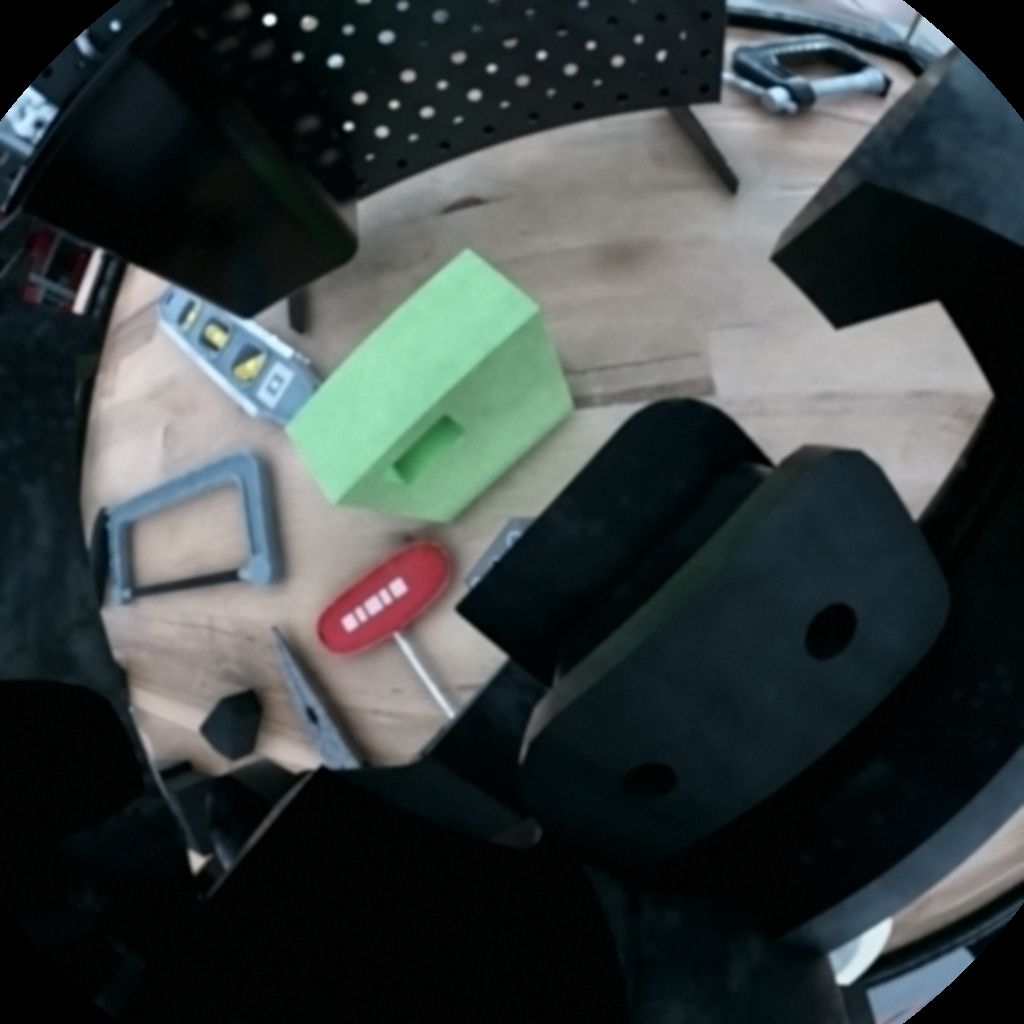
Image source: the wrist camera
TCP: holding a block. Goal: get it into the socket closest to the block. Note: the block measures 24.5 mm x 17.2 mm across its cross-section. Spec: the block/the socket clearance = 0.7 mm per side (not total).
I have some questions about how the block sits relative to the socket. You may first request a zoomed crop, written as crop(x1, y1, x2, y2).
crop(310, 310, 590, 590)
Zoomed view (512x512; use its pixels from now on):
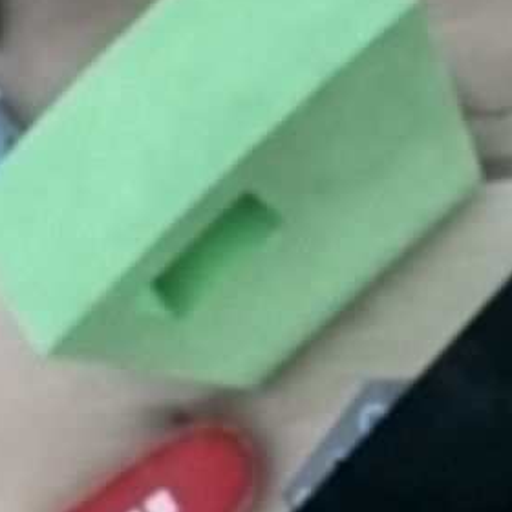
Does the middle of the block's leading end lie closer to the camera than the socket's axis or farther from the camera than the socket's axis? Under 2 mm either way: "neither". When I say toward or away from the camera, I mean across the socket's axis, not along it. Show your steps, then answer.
Leading end at (355, 434), socket at (210, 260)
Gap along the axis ≈ 36.7 mm
Pushed straight in, it lands at (211, 258)
Its miss has a component of 1.0 px closer to the camera
Scale that way ≈ 2.67 px/mm
Offset = 1.0 / 2.67 = 0.4 mm
So: neither
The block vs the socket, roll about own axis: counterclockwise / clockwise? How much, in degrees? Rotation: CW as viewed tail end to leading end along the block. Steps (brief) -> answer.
Across its leading end, its midline runs from (312, 488) to (402, 373)
Matched to the socket, that would run from (297, 489) to (414, 376)
So it's rolled about 20° counterclockwise
So: counterclockwise, 20°
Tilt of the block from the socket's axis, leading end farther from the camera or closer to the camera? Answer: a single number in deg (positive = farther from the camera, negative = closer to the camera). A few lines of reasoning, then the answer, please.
If it were straight, the block would be seen about 80° from end-on
It's seen about 69° from end-on
Its tail end leans 80 - 69 = 11° closer to the camera, so its leading end points farther from the camera
So: 11
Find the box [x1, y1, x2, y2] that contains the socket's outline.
[126, 188, 287, 322]
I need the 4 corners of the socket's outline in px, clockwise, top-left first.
(126, 306), (246, 188), (287, 220), (180, 322)
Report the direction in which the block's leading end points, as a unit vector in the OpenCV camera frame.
[-0.60, -0.69, 0.41]
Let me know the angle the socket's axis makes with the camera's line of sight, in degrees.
64°
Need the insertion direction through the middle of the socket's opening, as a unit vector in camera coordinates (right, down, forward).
[-0.63, -0.75, 0.22]
